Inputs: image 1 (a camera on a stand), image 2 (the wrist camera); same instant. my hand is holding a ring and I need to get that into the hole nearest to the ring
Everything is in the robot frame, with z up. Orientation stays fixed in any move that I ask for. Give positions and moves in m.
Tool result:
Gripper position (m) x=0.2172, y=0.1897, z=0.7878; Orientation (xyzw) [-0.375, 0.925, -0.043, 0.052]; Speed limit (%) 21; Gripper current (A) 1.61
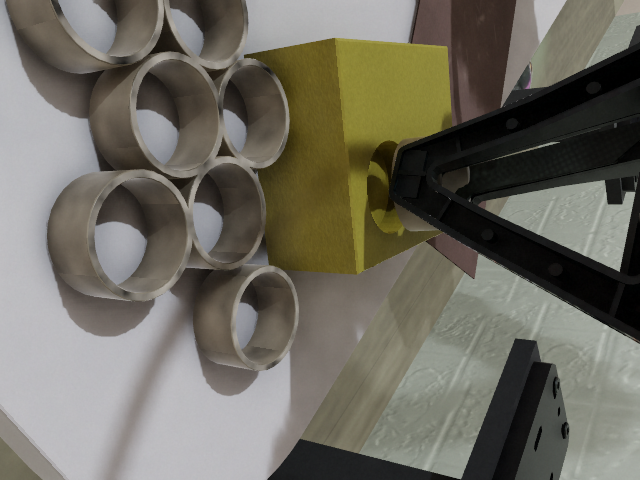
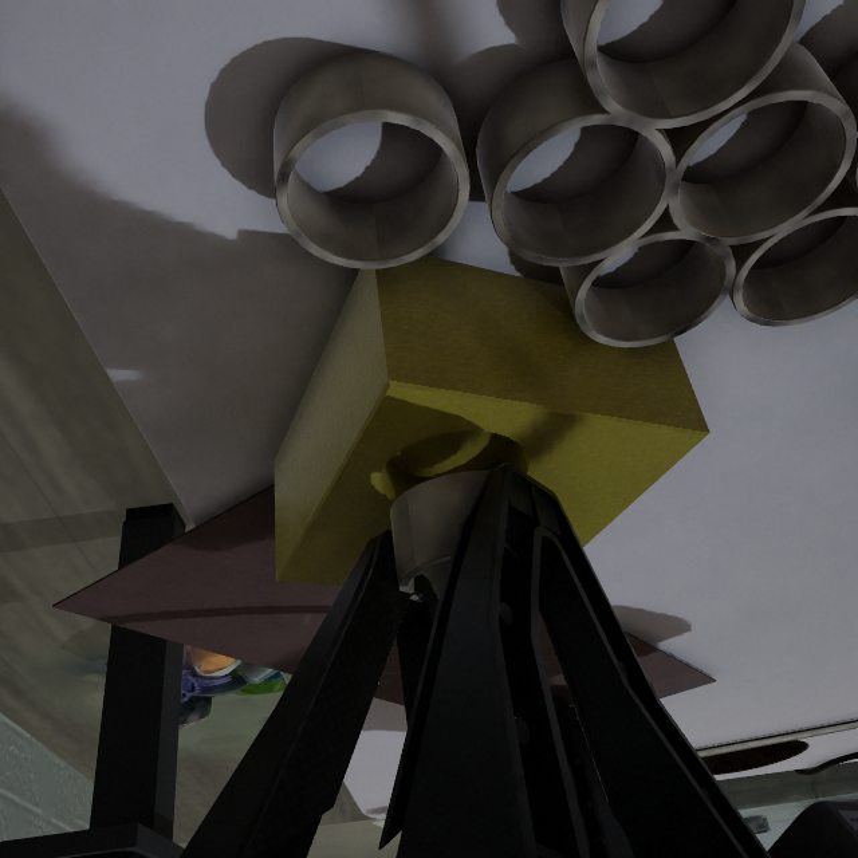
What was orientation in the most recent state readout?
[-0.375, 0.925, -0.043, 0.052]

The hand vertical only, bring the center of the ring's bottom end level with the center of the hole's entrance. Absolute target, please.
x=0.2172, y=0.1897, z=0.7812
